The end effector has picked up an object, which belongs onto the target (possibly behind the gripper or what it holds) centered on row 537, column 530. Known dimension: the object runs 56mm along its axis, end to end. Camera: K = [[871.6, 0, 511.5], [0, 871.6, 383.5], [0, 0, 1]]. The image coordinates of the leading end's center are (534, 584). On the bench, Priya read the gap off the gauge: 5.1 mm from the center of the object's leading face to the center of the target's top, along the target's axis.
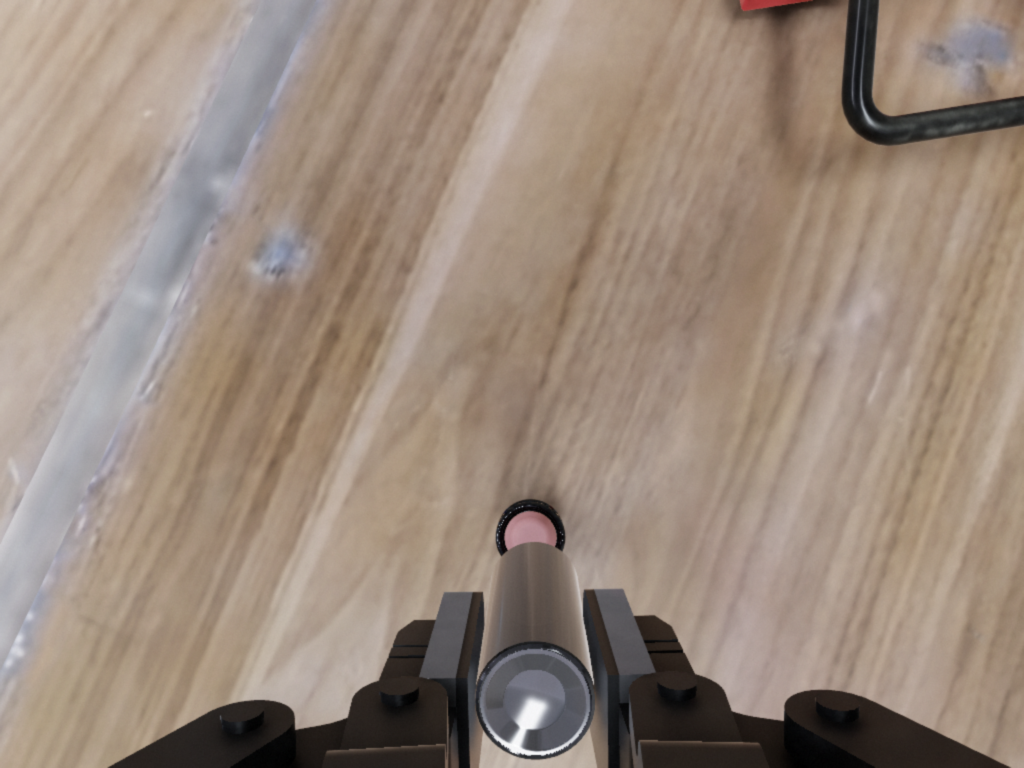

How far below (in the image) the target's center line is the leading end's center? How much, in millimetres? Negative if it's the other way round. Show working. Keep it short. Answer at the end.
Leading end at (534, 584), target at (530, 537)
Gap along the axis ≈ 5.1 mm
Pushed straight on, it lands at (534, 582)
Its miss has a component of 45.1 px toward the bottom of the picture
Scale that way ≈ 4.66 px/mm
Offset = 45.1 / 4.66 = 9.7 mm
Answer: +9.7
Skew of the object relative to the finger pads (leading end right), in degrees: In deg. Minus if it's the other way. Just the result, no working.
+1
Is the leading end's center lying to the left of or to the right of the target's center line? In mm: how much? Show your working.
Leading end at (534, 584), target at (530, 537)
Gap along the axis ≈ 5.1 mm
Pushed straight on, it lands at (534, 582)
Its miss has a component of 3.7 px right
Scale that way ≈ 4.57 px/mm
Offset = 3.7 / 4.57 = 0.8 mm
Answer: Right, 0.8 mm
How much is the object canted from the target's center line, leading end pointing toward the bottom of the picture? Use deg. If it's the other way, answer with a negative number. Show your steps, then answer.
Leading end at (534, 584)
50 mm back along its center line: (535, 684)
If it were straight, that would be at (535, 610)
The difference has a component of 75.6 px toward the bottom of the picture
At about 6.66 px/mm, that's 75.6 / 6.66 = 11.4 mm
Its back end leans asin(11.4 / 50) = 13° that way, so its leading end points toward the top of the picture
Answer: -13
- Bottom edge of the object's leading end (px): (534, 627)
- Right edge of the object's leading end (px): (578, 584)
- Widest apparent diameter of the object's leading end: 88 px
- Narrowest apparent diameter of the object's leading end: 85 px
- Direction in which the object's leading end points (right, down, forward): [0.02, -0.08, 1.00]
